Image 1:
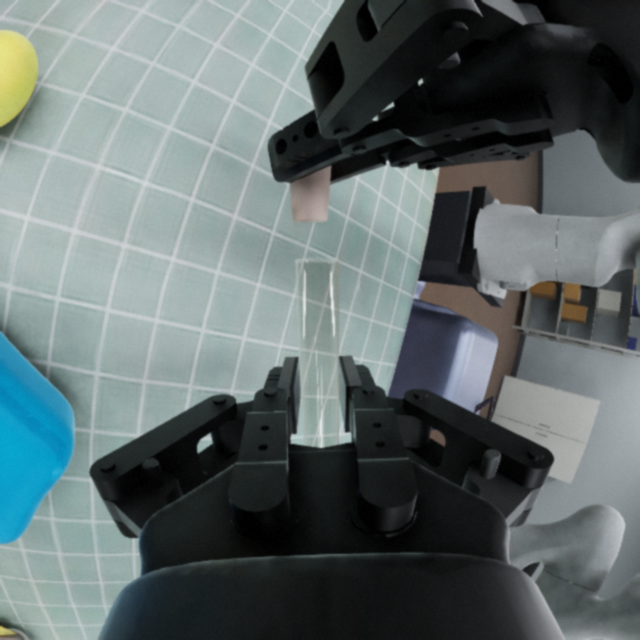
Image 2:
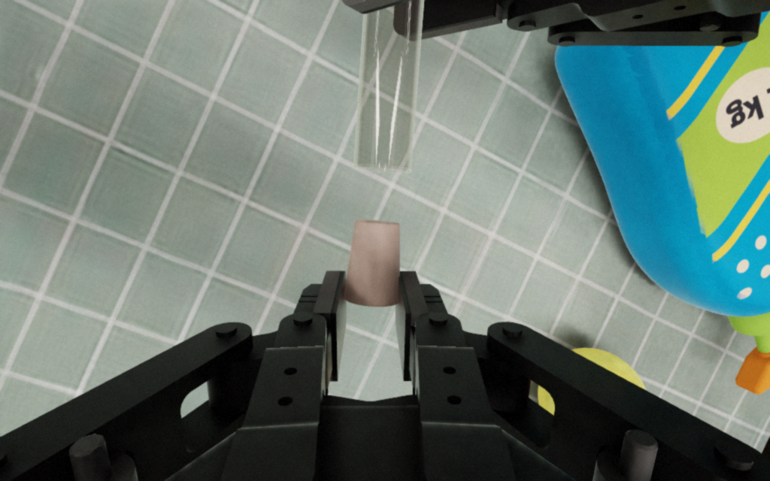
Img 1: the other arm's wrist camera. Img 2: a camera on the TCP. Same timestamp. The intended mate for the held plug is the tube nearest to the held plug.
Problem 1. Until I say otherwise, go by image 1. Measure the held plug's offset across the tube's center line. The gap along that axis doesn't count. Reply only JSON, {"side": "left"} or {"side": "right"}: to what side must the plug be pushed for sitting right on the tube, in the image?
{"side": "right"}

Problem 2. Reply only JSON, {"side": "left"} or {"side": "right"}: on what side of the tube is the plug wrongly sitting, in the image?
{"side": "left"}

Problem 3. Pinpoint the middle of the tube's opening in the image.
(317, 259)

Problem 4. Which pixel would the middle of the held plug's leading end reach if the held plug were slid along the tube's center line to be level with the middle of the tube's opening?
(310, 258)

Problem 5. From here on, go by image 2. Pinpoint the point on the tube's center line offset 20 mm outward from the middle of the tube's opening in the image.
(377, 231)

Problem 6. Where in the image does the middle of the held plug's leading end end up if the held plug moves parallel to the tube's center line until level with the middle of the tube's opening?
(381, 171)

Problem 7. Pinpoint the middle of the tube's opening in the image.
(382, 171)

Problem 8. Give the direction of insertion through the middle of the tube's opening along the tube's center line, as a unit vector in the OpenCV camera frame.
[0.07, -0.99, -0.10]

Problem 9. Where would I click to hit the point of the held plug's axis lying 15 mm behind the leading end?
(374, 264)

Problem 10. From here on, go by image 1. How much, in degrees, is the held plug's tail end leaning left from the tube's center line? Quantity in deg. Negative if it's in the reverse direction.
-0.6

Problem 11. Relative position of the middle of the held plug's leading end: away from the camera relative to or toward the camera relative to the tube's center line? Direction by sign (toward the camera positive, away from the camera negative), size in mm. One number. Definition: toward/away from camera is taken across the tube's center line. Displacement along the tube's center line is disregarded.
-2.7

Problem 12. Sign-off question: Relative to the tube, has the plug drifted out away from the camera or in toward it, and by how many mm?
Out away from the camera, 2.7 mm

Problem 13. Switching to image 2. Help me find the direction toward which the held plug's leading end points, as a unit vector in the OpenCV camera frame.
[0.08, -0.99, -0.09]

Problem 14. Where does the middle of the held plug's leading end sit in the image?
(377, 221)

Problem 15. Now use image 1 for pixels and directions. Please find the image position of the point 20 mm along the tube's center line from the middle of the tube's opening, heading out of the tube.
(316, 214)

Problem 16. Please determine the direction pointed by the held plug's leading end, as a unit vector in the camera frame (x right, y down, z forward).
[0.01, 0.97, 0.24]

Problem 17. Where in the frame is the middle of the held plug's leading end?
(310, 221)

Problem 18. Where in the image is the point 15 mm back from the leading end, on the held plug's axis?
(309, 188)
